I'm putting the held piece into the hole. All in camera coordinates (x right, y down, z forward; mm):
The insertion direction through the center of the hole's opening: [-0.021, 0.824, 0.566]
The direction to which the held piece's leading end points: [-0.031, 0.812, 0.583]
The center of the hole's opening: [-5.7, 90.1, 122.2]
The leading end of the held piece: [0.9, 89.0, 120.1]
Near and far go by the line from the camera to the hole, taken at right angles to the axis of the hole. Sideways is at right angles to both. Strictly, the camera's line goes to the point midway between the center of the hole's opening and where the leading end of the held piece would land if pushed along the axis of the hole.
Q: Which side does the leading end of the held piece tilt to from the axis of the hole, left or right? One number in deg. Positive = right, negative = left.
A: -0.6

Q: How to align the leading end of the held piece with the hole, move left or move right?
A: left

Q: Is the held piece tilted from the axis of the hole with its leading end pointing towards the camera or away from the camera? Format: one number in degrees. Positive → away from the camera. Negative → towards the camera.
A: 1.2

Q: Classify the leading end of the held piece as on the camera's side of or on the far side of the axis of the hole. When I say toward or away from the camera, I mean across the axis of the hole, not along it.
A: camera's side
